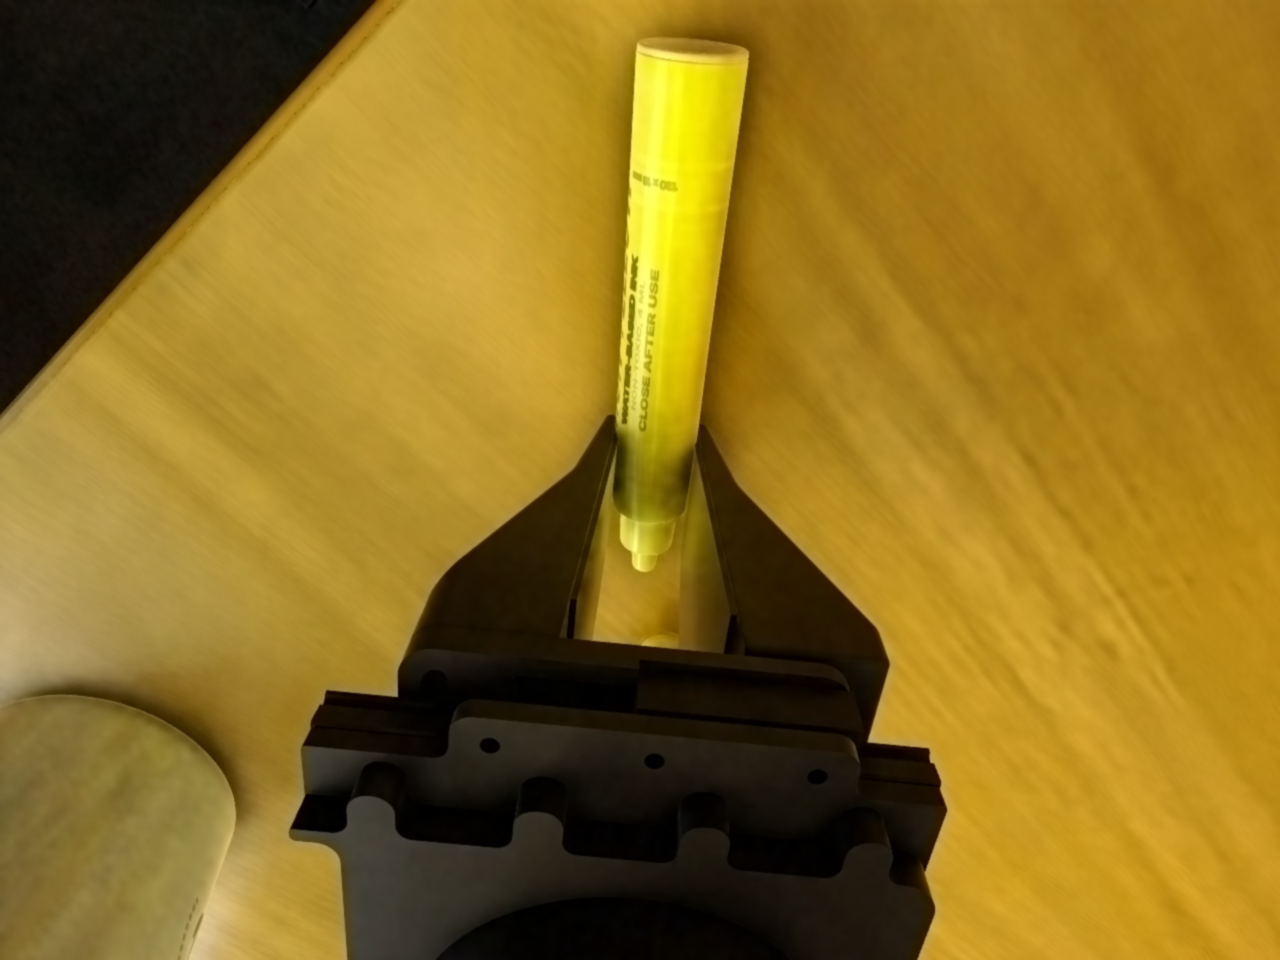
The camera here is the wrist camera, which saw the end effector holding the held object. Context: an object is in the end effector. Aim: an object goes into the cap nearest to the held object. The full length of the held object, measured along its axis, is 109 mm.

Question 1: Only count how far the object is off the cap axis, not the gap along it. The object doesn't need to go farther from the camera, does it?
Yes, it does.

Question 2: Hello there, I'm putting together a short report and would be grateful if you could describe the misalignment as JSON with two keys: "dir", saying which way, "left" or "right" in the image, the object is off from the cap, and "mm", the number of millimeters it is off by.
{"dir": "left", "mm": 8}

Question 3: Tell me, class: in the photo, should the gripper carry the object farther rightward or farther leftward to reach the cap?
It should carry it farther rightward.
